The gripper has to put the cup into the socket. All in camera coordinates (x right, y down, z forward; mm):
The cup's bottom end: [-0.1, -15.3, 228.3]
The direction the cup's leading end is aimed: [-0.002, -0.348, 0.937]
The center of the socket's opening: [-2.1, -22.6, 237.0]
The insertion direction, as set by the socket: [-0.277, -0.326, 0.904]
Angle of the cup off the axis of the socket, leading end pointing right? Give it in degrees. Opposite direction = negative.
+16

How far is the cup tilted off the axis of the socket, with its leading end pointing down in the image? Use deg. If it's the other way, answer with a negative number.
-1

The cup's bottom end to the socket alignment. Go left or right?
Right

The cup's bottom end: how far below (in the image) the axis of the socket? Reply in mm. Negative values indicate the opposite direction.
+4.0
